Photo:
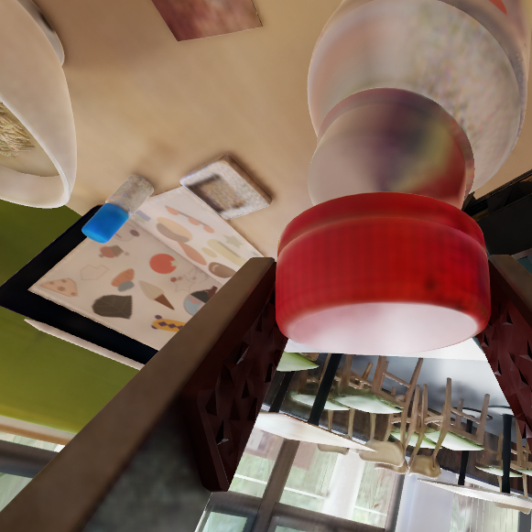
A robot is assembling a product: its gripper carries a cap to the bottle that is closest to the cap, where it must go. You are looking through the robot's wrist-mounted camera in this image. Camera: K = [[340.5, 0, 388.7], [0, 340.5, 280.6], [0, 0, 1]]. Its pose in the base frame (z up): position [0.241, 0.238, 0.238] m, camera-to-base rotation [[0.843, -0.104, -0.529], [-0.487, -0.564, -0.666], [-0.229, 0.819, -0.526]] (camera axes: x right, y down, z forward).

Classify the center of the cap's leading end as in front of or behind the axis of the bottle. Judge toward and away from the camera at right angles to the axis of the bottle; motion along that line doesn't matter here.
in front
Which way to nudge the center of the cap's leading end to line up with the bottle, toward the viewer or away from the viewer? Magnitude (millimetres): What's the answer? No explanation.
0.9 mm away
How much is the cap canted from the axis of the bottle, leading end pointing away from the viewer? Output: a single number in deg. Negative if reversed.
-5
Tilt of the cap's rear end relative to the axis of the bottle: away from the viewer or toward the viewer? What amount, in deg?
5° away
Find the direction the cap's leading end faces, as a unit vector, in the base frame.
[-0.14, 0.26, -0.96]
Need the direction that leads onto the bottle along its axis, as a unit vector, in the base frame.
[0.00, 0.00, -1.00]
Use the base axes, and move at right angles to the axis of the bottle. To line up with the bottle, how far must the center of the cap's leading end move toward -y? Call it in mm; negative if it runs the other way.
-1.8
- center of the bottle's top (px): (381,205)
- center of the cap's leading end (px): (382,254)
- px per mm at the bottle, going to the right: 4.3
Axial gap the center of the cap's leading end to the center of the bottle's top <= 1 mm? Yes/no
no
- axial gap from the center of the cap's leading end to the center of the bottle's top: 13.7 mm
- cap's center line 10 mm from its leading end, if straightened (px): (370,294)
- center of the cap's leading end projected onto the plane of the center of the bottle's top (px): (396,207)
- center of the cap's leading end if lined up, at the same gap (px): (365,251)
